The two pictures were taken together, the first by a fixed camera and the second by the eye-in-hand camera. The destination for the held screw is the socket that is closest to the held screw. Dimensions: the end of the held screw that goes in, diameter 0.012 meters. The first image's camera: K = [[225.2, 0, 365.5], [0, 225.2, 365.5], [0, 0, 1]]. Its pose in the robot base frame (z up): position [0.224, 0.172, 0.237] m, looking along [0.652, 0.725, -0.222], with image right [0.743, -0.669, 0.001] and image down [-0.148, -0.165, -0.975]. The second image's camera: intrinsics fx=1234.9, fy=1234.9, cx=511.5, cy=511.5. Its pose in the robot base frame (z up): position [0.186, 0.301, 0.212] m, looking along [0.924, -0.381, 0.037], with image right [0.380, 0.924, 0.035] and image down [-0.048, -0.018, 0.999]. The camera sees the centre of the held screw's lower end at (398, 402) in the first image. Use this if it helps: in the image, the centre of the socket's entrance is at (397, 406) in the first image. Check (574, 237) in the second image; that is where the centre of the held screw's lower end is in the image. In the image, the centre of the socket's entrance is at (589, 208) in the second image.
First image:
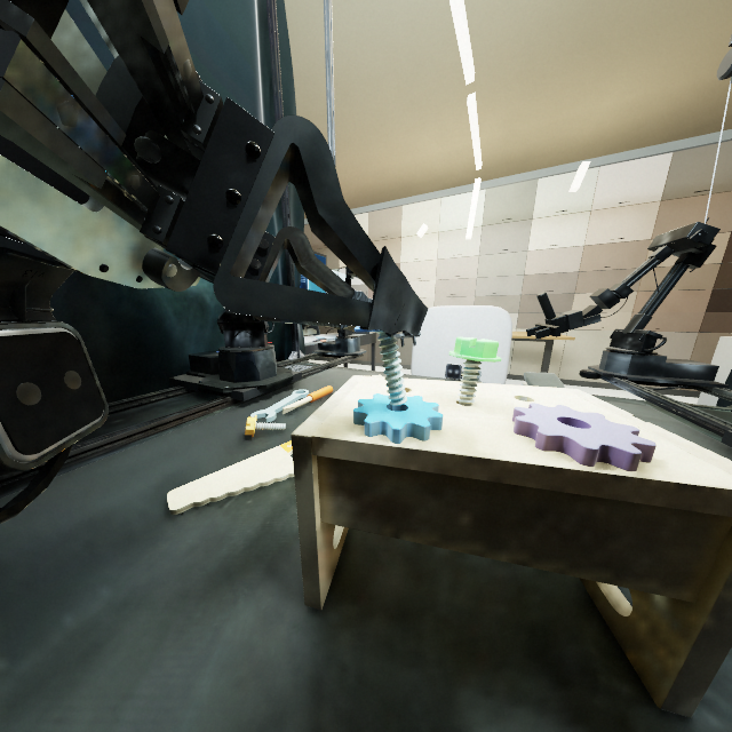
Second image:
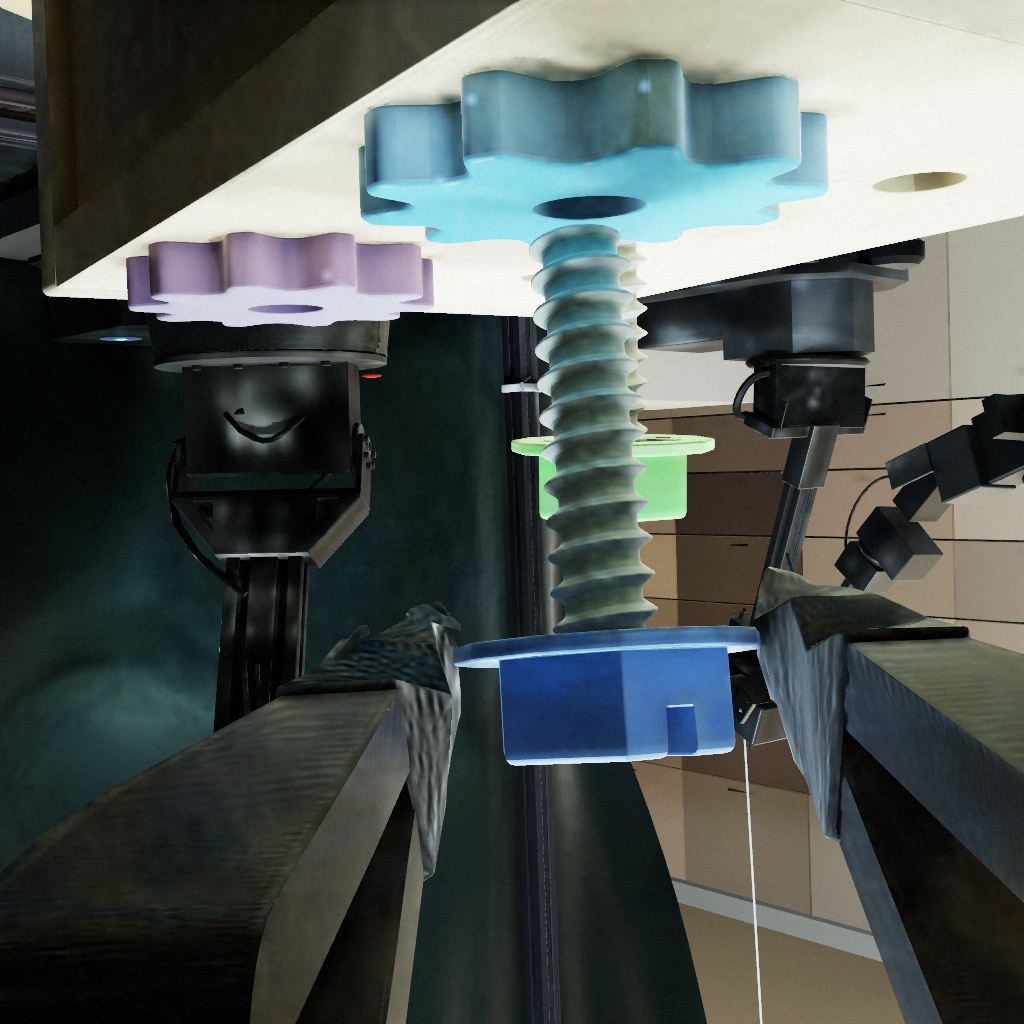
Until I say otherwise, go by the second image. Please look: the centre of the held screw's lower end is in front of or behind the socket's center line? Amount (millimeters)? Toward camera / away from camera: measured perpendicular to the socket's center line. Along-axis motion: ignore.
0.3 mm in front

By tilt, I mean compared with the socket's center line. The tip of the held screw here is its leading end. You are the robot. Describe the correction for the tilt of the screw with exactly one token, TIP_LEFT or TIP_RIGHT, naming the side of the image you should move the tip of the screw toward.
TIP_RIGHT

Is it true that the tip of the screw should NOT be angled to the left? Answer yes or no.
yes

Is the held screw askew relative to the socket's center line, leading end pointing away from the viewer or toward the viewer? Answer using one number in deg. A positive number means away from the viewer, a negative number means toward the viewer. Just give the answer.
11

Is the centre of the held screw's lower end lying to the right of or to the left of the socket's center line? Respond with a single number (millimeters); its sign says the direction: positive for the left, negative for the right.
1.8

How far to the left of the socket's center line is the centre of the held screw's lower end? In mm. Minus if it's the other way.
1.8

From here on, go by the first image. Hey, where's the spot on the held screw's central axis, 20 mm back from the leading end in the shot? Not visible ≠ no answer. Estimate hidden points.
(393, 371)

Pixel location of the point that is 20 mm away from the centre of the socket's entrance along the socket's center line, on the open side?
(398, 375)

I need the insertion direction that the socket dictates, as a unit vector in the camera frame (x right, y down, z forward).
[0.00, 0.98, 0.22]

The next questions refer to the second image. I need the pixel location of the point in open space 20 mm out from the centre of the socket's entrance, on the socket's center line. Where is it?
(594, 380)

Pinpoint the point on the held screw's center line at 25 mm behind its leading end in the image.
(588, 446)

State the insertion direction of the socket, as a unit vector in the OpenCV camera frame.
[-0.03, -1.00, -0.04]

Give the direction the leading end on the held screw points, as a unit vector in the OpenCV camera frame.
[-0.06, -0.99, 0.16]

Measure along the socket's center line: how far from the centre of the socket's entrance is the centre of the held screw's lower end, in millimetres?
3.3 mm

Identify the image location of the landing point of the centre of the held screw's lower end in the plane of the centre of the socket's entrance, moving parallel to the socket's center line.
(573, 208)

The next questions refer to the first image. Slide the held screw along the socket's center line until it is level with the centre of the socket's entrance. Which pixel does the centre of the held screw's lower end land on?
(398, 408)

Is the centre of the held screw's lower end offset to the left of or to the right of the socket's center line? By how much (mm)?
0.7 mm right

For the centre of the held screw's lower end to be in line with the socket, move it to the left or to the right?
Left
